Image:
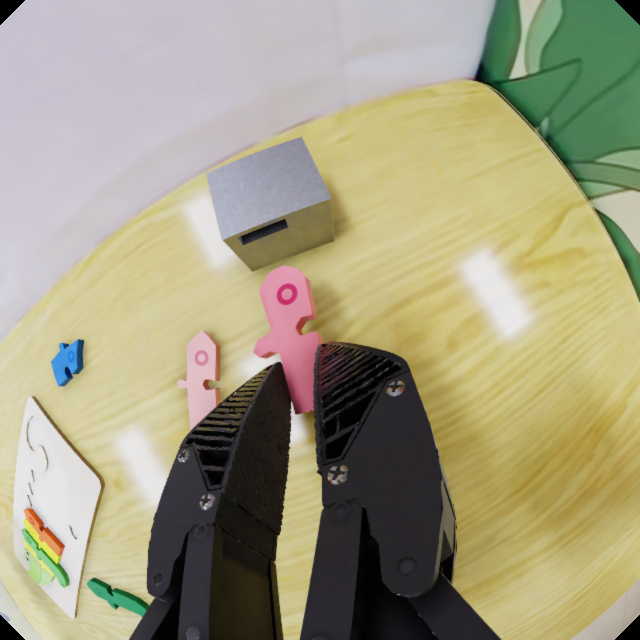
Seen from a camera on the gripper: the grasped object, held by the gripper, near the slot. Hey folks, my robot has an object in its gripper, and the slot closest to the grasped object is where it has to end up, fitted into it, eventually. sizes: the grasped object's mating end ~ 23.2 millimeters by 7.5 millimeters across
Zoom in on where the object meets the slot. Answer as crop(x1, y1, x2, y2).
crop(160, 180, 410, 430)
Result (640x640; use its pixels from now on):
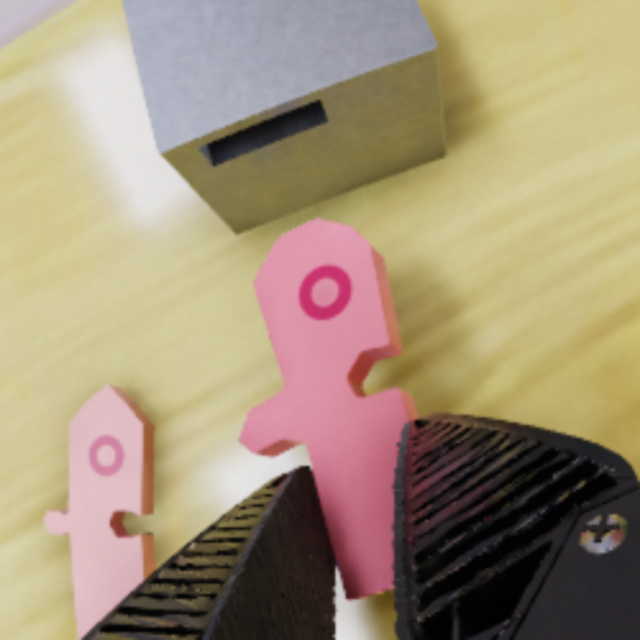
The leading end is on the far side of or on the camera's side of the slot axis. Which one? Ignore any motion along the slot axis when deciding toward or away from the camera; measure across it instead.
Camera's side
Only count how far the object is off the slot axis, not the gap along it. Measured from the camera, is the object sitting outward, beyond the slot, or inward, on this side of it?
Inward
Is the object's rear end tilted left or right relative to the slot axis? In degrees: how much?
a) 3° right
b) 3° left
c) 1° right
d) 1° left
b
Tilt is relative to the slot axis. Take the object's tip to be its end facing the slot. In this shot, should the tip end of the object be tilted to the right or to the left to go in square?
It should be tilted to the left.
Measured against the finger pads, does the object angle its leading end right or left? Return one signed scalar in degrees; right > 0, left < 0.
3
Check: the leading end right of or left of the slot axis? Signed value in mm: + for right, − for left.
2
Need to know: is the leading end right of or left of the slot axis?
Right
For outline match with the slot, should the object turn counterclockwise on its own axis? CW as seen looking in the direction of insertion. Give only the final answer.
No
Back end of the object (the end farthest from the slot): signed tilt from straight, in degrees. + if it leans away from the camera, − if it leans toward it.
-8°
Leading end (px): [306, 233]
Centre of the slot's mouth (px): [264, 133]
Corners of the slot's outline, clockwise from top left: [197, 147], [320, 99], [329, 121], [213, 167]
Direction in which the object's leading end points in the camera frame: [-0.29, -0.91, 0.30]
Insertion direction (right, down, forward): [-0.34, -0.93, 0.17]
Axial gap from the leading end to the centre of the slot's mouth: 24 mm
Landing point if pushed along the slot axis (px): [271, 126]
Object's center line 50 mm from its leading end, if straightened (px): [396, 492]
